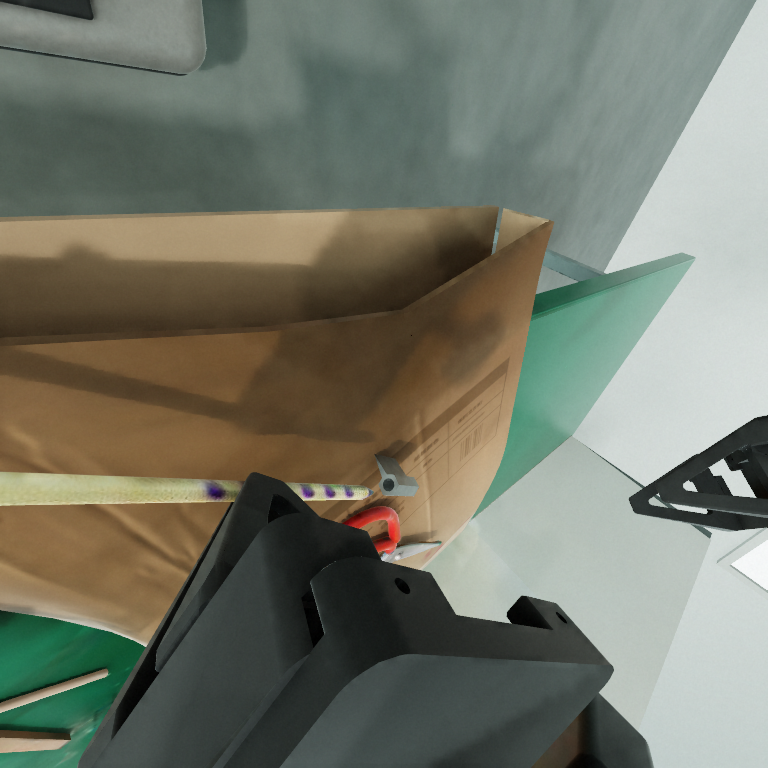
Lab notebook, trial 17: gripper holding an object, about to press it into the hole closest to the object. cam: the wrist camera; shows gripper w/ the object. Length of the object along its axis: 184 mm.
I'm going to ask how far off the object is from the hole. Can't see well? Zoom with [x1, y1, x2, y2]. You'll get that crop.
[330, 440, 430, 540]
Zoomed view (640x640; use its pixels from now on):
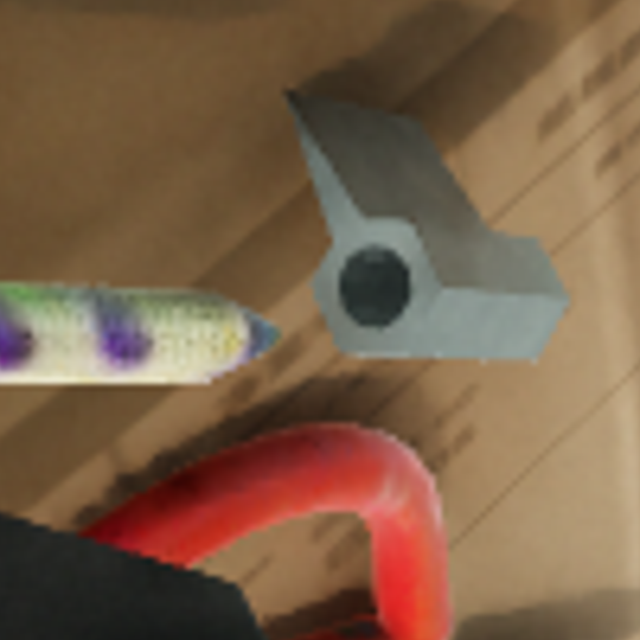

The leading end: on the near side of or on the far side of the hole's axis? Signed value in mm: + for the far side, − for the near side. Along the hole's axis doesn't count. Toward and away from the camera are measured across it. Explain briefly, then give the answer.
Leading end at (273, 336), hole at (375, 286)
Gap along the axis ≈ 28.3 mm
Pushed straight in, it lands at (415, 342)
Its miss has a component of 43.2 px to the near side
Scale that way ≈ 9.25 px/mm
Offset = 43.2 / 9.25 = 4.7 mm
So: -4.7

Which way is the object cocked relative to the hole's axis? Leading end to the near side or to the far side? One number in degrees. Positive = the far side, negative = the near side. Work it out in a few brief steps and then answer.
If it were straight, the object would be seen about 29° from end-on
It's seen about 32° from end-on
Its rear end leans 32 - 29 = 3° to the far side, so its leading end points to the near side
So: -3

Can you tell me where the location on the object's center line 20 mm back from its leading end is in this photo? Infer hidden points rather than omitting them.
(140, 334)

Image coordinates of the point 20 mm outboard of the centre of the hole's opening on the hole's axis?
(276, 278)

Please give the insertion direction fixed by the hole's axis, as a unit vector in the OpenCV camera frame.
[0.46, 0.27, 0.85]

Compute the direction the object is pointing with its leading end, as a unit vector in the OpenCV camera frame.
[0.51, 0.24, 0.83]

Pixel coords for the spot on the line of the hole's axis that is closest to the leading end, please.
(231, 274)

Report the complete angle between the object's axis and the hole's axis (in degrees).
3
